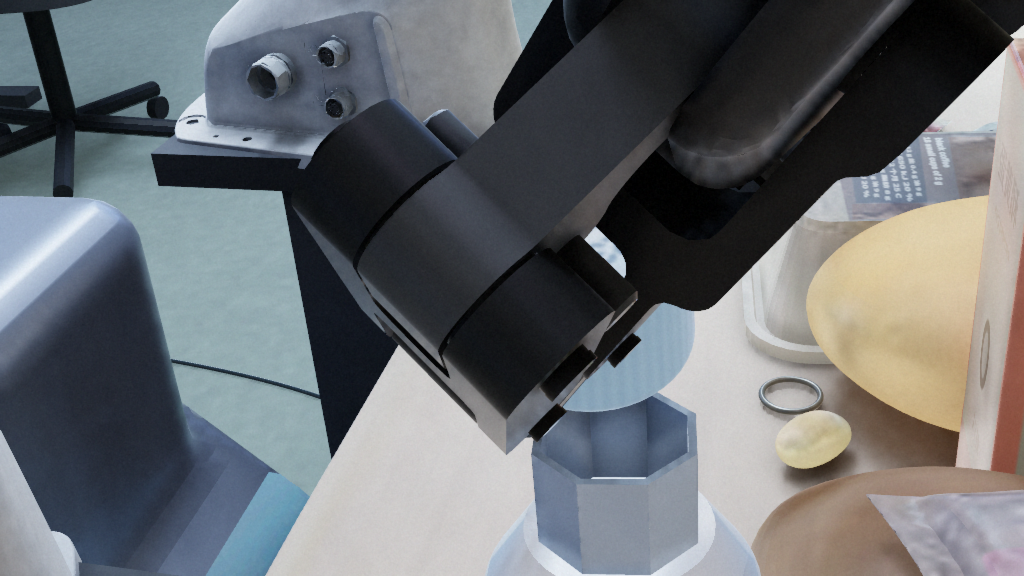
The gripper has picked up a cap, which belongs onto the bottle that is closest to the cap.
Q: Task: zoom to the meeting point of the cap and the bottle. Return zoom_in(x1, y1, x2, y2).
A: zoom_in(290, 136, 730, 576)
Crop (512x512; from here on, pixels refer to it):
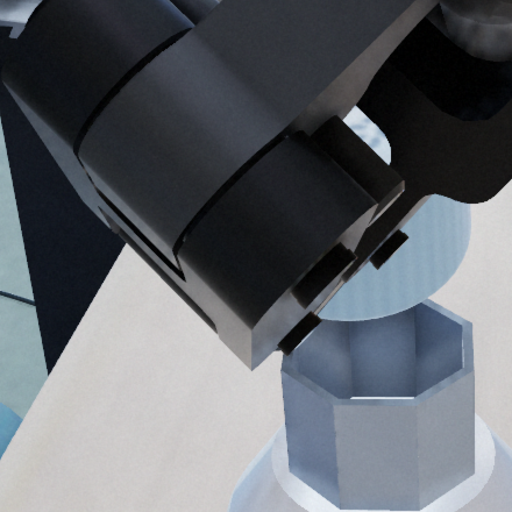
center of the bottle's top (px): (377, 346)
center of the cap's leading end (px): (352, 233)
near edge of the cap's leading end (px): (356, 324)
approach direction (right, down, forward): [0.08, 0.87, 0.49]
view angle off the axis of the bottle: 53.8 degrees
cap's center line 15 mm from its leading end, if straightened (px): (347, 141)

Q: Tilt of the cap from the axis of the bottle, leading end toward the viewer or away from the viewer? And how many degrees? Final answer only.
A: 15.2 degrees away

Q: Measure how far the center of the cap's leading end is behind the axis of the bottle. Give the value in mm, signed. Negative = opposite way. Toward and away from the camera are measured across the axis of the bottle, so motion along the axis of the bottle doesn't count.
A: 12.3

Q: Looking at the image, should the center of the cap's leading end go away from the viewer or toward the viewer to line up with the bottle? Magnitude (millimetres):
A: 12.3 mm toward
